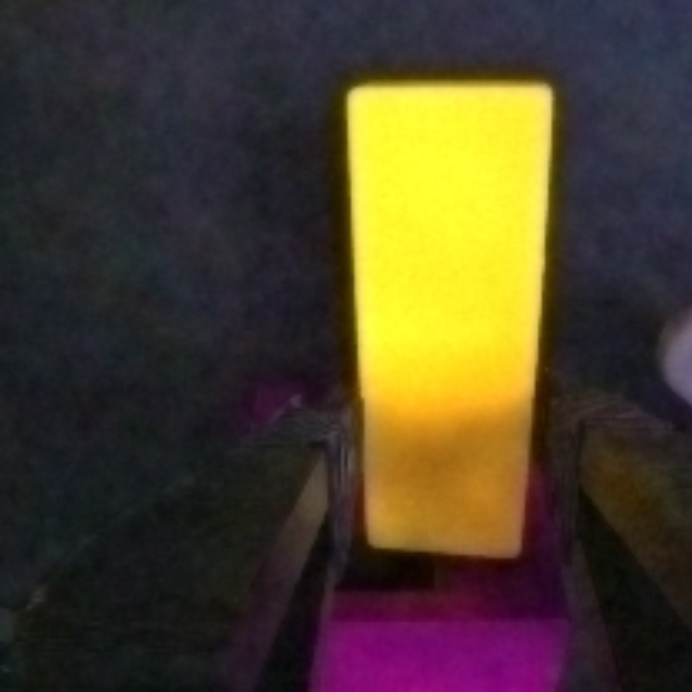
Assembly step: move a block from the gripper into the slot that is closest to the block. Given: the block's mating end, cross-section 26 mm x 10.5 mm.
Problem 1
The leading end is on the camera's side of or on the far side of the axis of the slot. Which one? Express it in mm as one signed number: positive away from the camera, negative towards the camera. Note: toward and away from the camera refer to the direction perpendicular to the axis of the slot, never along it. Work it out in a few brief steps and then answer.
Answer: Leading end at (446, 537), slot at (356, 563)
Gap along the axis ≈ 1.7 mm
Pushed straight in, it lands at (445, 544)
Its miss has a component of 18.9 px away from the camera
Scale that way ≈ 4.28 px/mm
Offset = 18.9 / 4.28 = 4.4 mm
So: +4.4

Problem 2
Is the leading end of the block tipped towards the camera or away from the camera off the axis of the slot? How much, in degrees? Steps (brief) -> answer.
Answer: Leading end at (446, 537)
50 mm back along its center line: (449, 262)
If it were straight, that would be at (457, 280)
The difference has a component of 21.0 px away from the camera
At about 3.51 px/mm, that's 21.0 / 3.51 = 6.0 mm
Its tail end leans asin(6.0 / 50) = 7° that way, so its leading end points towards the camera
So: 7 degrees towards

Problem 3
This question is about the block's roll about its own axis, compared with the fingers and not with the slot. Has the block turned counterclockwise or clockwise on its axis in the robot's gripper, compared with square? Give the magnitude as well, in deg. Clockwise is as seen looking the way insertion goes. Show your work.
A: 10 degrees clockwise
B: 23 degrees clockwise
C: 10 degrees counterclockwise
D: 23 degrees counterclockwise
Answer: Across its leading end, its midline runs from (372, 531) to (520, 543)
Square in the fingers, that would run from (371, 539) to (520, 535)
So it's rolled about 10° clockwise
So: A

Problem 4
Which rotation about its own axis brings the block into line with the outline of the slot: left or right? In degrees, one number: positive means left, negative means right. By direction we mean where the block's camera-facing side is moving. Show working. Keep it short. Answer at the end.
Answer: Across its leading end, its midline runs from (372, 531) to (520, 543)
Matched to the slot, that would run from (371, 538) to (520, 535)
So it's rolled about 9° left
So: -9

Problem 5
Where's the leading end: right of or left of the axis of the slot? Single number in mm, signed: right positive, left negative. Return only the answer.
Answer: +15.3

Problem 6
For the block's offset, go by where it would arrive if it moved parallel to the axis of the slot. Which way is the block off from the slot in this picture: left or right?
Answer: right

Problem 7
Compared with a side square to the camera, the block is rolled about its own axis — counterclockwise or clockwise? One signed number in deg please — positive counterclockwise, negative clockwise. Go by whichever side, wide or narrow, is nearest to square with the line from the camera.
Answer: -6

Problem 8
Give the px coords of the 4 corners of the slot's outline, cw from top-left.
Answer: (277, 537), (437, 536), (440, 590), (271, 590)

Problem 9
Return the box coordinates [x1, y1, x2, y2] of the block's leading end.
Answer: [367, 513, 522, 562]

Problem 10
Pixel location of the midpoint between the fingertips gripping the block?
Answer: (445, 394)

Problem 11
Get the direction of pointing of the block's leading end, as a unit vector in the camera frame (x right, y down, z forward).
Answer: [0.02, 0.82, 0.57]

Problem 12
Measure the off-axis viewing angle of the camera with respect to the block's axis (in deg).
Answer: 51

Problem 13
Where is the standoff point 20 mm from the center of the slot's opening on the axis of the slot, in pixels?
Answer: (352, 475)

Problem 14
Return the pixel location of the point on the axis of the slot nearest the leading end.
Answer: (355, 556)

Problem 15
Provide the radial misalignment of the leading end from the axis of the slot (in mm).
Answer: 15.9
